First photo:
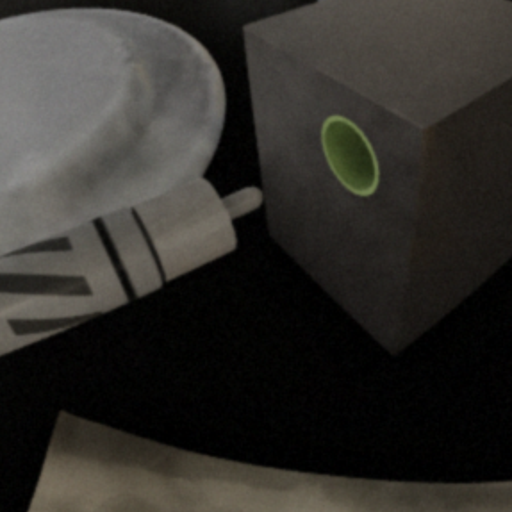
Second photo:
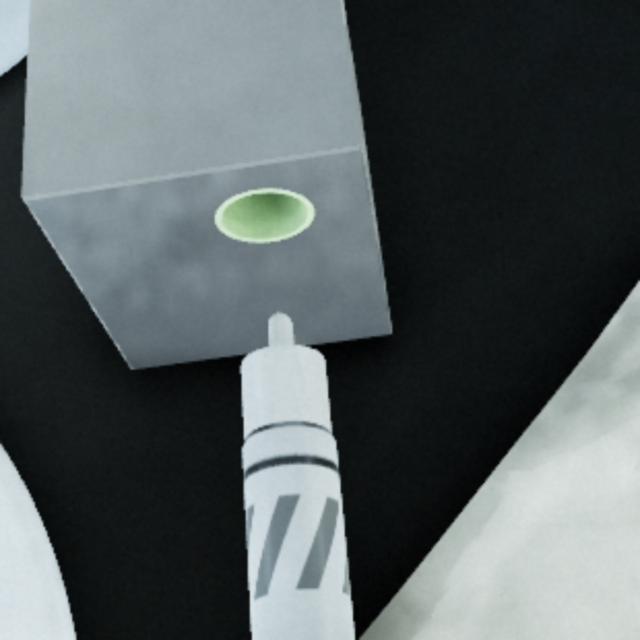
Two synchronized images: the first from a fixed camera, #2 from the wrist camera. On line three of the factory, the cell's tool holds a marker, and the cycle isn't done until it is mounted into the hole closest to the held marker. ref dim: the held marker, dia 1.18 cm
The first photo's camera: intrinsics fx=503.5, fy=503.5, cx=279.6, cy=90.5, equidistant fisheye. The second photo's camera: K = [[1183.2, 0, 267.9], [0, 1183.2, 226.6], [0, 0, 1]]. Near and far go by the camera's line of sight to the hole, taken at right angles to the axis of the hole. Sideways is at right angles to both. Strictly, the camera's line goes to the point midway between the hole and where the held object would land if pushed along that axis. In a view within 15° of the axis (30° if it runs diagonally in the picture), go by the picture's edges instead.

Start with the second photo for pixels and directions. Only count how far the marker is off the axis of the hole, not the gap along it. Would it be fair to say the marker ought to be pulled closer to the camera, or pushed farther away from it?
pushed
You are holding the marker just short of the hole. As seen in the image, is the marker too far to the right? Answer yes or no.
Yes
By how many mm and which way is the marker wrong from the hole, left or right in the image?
0.9 mm right
